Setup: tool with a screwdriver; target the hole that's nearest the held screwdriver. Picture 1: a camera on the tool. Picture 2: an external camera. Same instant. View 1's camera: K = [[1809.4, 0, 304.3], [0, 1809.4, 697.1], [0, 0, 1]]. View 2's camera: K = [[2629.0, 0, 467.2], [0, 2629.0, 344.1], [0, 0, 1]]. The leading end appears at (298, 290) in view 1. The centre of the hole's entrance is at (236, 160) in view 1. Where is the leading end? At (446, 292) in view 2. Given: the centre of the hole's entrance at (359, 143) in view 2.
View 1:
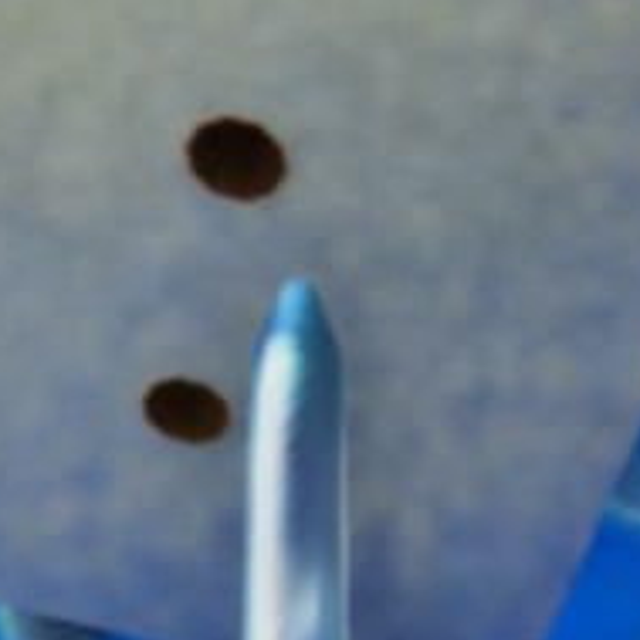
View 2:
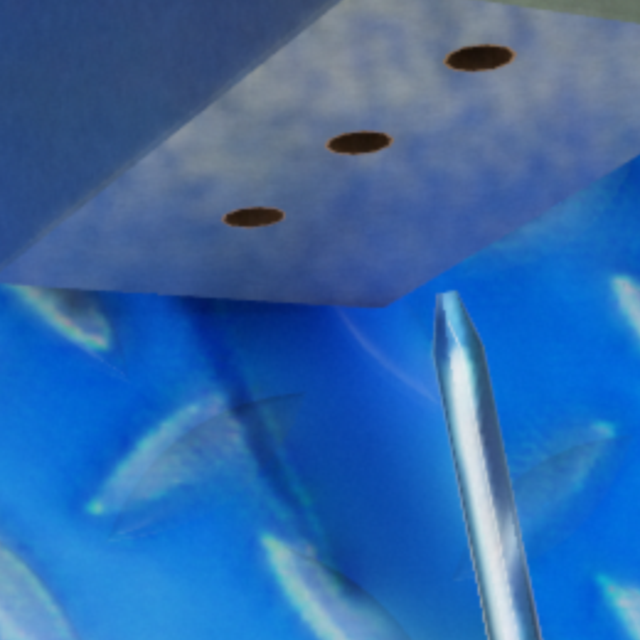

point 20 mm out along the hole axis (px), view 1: (186, 321)
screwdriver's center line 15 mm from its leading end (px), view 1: (297, 465)
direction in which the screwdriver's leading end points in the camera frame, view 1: [0.00, -0.83, 0.55]
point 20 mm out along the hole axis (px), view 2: (381, 313)
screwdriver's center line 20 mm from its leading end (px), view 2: (482, 471)
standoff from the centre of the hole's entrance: 1.82 cm
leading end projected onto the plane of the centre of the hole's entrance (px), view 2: (425, 137)
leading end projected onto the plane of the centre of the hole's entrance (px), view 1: (334, 144)

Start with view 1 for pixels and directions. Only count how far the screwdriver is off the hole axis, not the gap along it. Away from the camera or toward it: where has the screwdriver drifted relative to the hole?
Toward it

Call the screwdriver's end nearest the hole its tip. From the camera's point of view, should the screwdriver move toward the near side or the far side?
Toward the far side.

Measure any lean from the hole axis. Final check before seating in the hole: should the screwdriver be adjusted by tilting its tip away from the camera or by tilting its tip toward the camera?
It should be adjusted by tilting its tip 7° away from the camera.

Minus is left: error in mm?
6.5 mm

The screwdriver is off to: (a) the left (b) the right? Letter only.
b

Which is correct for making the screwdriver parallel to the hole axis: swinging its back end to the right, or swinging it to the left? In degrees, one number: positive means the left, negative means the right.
10

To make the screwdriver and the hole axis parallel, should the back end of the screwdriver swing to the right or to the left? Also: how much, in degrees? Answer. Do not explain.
10° left

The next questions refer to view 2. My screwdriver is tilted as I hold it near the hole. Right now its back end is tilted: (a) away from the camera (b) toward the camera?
a

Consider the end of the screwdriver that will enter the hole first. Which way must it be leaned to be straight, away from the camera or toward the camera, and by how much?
Away from the camera, 11°
